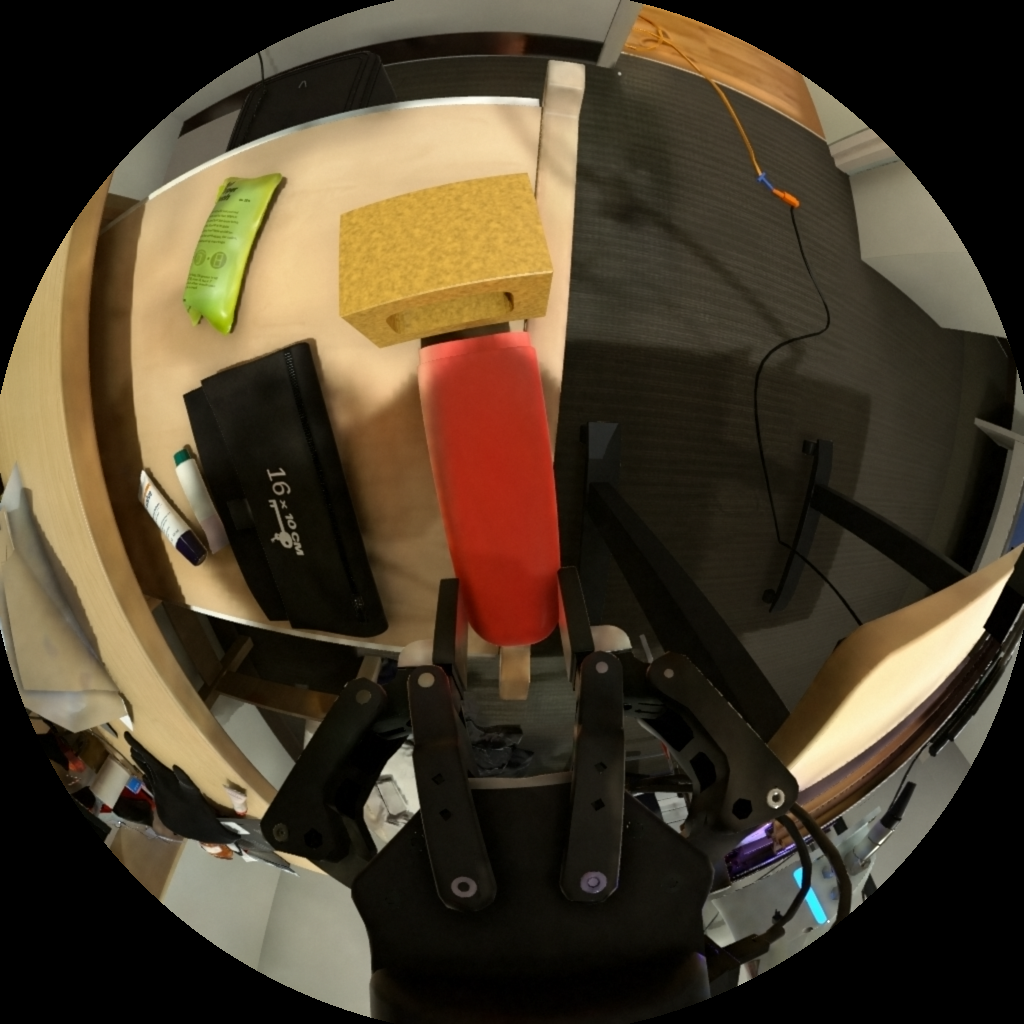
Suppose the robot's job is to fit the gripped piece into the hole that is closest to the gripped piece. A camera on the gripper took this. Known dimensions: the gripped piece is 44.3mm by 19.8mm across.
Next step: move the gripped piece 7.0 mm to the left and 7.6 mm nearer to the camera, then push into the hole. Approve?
Yes. It's already straight, so go ahead.
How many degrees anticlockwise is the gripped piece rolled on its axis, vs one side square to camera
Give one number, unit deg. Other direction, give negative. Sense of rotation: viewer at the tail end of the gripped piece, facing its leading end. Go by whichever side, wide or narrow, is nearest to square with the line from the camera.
4
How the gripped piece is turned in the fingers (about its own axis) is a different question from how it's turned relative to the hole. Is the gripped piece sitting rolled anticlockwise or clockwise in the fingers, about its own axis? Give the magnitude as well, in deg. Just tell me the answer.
anticlockwise, 1 degree
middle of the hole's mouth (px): x=450, y=313
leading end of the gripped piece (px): x=474, y=345
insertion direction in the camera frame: [-0.15, -0.98, -0.12]
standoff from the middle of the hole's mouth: 11.8 mm
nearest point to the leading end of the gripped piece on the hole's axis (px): x=454, y=341
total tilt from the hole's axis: 1 degree
